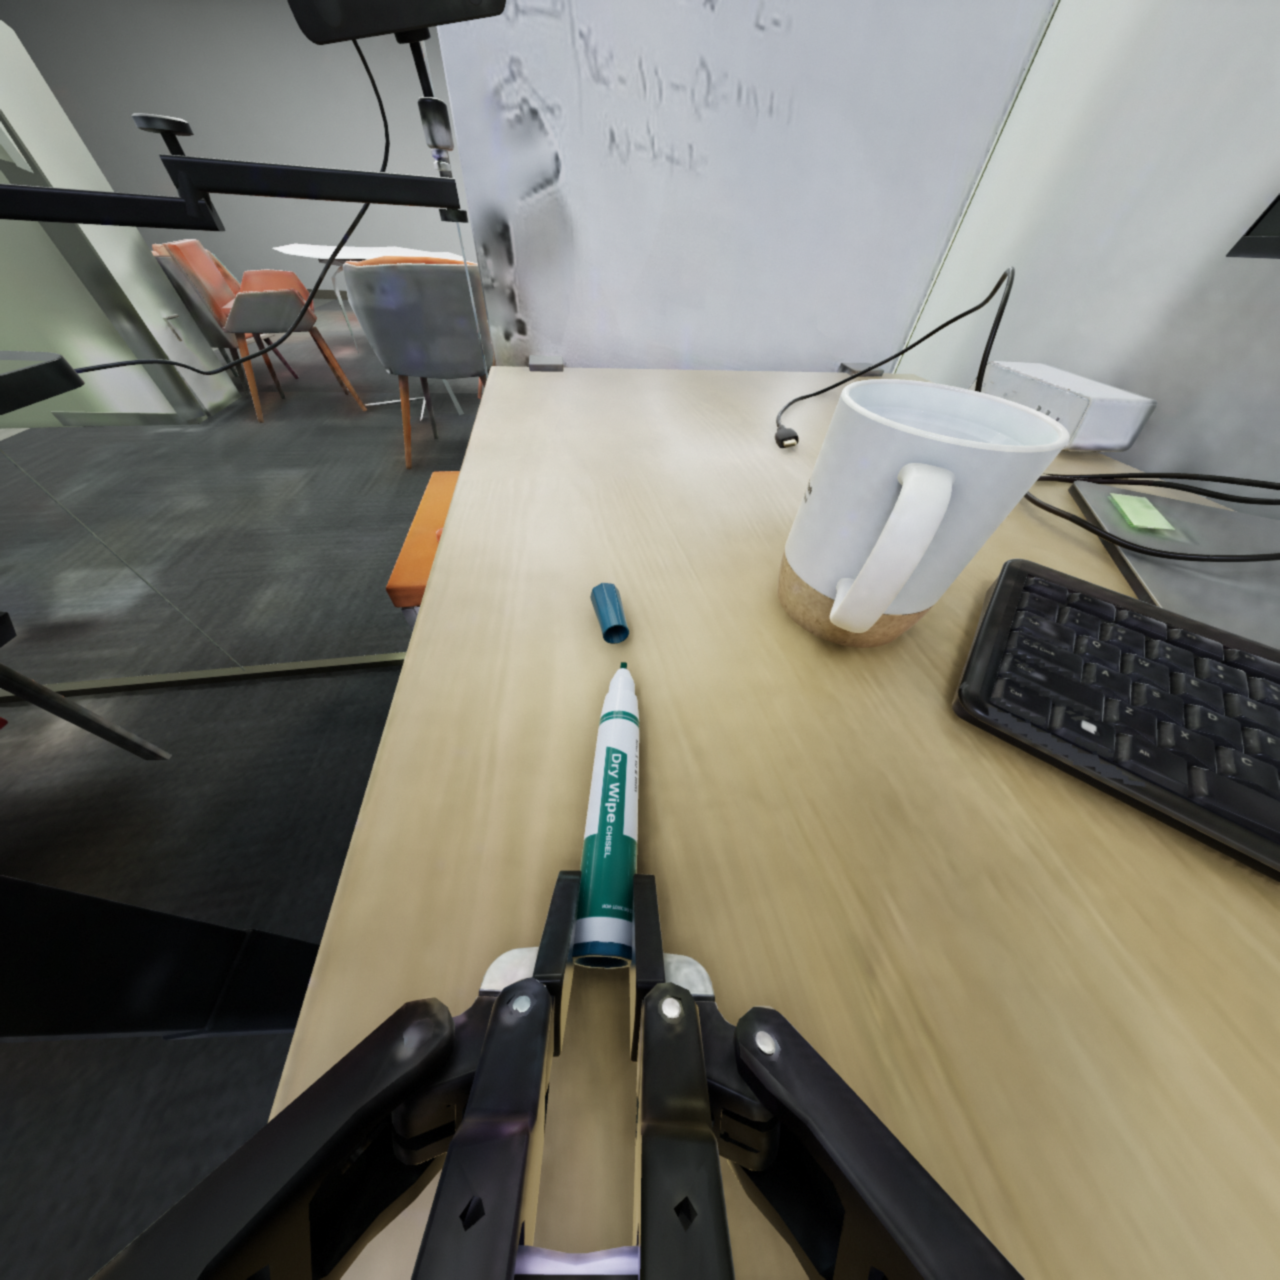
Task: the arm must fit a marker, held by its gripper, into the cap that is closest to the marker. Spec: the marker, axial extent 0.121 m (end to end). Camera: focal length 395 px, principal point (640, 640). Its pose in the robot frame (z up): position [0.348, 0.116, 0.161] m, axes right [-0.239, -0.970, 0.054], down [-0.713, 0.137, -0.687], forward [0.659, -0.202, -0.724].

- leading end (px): (623, 663)
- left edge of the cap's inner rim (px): (604, 637)
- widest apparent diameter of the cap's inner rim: 24 px
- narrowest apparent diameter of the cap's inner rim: 17 px
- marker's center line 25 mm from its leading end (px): (621, 701)
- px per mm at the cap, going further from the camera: 1.3
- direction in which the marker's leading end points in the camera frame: [0.02, -0.67, 0.74]
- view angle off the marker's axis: 46°
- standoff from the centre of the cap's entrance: 17.7 mm
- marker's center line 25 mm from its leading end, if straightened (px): (635, 702)
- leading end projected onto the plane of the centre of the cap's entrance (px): (617, 638)
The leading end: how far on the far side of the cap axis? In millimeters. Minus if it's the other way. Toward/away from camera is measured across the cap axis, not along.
+3.7
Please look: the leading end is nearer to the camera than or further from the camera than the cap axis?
further
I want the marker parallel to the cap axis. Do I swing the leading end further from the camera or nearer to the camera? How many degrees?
nearer, 7°
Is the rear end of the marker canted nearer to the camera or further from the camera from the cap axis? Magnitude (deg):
nearer, 7°
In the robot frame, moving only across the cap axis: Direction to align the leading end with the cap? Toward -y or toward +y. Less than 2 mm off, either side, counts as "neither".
neither
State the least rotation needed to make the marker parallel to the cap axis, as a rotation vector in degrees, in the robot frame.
[0, -4, 15]
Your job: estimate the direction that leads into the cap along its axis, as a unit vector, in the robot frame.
[1.00, 0.00, -0.01]
